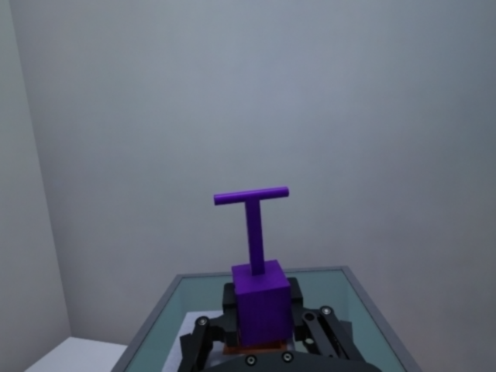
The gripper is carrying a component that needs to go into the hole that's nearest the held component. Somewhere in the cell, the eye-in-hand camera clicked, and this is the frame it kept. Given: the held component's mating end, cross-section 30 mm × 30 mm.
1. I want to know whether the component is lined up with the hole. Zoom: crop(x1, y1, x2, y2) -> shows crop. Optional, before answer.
crop(150, 112, 410, 372)
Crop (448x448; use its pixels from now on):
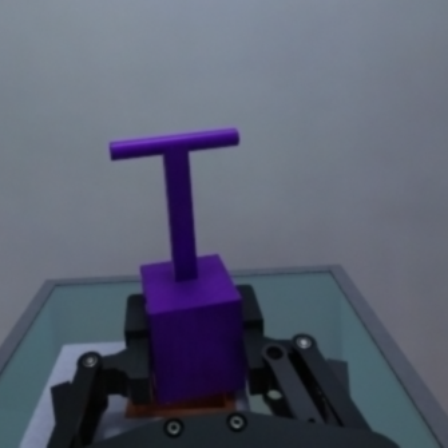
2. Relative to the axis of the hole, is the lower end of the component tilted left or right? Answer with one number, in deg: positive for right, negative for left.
0
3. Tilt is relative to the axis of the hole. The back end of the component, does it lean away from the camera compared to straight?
No
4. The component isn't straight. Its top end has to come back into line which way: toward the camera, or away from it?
away
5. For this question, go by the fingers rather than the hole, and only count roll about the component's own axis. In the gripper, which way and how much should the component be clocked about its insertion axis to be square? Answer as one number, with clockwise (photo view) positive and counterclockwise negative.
7°
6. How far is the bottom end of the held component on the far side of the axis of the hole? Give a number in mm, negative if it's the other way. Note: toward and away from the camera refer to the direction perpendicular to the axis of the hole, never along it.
0.1
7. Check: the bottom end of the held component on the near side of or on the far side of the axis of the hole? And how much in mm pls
far side, 0.1 mm
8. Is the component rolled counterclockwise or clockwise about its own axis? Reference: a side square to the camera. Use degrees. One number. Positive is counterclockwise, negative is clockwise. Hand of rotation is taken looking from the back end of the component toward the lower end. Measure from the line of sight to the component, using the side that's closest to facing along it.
8
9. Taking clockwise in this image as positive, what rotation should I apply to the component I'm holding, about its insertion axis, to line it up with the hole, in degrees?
+10°
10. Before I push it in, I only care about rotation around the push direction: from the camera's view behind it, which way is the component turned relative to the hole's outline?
Counterclockwise
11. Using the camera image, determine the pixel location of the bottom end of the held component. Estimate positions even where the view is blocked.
(193, 365)
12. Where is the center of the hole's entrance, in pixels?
(181, 378)
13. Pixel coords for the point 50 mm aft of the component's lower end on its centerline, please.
(183, 238)
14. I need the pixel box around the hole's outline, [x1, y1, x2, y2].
[134, 350, 227, 411]
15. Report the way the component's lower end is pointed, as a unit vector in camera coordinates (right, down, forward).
[0.08, 0.97, 0.23]
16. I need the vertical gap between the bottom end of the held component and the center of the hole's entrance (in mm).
4.7 mm
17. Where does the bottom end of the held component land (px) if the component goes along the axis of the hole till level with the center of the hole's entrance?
(194, 376)
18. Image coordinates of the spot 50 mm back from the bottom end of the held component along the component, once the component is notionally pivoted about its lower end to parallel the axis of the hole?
(182, 232)
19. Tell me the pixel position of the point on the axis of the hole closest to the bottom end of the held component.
(180, 366)
